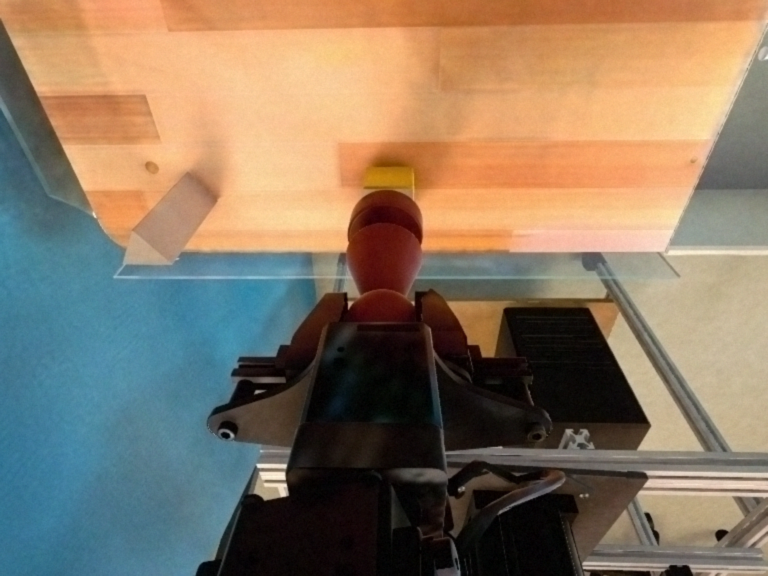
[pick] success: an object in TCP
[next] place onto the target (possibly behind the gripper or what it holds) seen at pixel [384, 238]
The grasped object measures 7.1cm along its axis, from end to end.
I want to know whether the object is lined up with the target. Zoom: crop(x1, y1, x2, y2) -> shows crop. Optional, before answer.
crop(310, 140, 510, 340)
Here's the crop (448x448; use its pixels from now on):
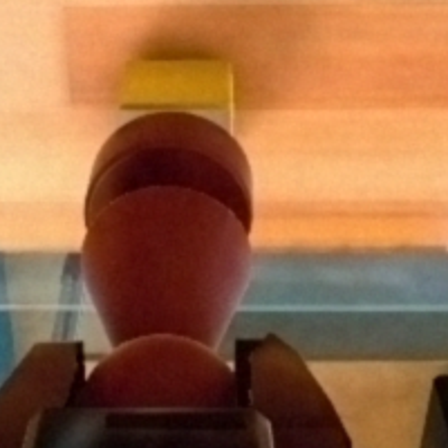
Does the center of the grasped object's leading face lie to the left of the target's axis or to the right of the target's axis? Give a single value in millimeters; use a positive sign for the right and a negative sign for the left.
0
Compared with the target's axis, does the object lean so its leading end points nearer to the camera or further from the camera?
Further
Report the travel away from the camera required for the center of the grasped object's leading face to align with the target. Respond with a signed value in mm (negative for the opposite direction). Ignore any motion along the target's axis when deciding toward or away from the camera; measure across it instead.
0
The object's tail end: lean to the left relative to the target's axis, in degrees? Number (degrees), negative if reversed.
-1
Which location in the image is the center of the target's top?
x=167, y=220
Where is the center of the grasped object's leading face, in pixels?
x=166, y=260
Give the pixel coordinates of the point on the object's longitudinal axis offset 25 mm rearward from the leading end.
x=164, y=325
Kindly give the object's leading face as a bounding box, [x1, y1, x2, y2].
[81, 184, 251, 329]
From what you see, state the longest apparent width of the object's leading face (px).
171 px
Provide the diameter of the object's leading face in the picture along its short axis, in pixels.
145 px
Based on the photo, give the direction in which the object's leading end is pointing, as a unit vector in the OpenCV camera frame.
[0.02, -0.59, 0.81]
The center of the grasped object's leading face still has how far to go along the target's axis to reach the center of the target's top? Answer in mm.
17 mm
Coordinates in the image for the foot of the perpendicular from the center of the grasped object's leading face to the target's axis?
x=165, y=260
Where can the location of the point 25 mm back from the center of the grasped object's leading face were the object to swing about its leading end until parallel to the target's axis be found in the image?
x=162, y=328
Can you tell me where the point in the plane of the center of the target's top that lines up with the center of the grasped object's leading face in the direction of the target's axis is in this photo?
x=168, y=221
